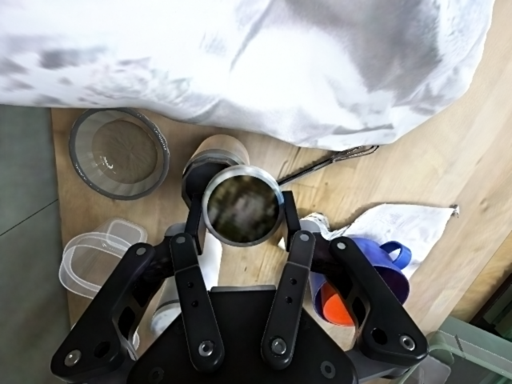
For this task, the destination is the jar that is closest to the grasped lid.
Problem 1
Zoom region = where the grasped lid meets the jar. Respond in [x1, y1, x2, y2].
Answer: [130, 90, 330, 290]
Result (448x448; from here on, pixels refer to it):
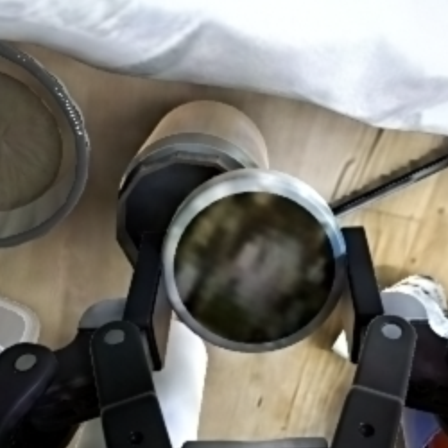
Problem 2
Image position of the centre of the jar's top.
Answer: [190, 229]
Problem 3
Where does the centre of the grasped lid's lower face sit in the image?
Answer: [254, 255]
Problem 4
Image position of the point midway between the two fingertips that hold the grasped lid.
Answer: [255, 245]
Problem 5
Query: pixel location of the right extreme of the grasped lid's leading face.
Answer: [342, 265]
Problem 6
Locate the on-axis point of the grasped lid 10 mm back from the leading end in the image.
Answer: [255, 268]
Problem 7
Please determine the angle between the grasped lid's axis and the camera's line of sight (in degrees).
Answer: 21
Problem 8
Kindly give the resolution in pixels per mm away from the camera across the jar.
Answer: 2.8
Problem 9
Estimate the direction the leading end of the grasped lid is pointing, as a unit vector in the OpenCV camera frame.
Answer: [-0.07, -0.32, 0.95]
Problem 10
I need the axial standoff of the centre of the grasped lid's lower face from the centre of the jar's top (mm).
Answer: 15.3
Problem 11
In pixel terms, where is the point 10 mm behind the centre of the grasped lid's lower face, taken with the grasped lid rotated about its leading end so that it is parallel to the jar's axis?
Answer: [255, 271]
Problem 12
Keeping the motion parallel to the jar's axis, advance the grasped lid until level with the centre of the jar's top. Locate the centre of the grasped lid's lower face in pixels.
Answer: [254, 234]
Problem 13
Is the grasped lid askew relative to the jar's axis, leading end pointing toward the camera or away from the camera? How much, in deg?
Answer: 6 deg away
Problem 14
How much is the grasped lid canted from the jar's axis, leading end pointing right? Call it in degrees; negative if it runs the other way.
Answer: 0
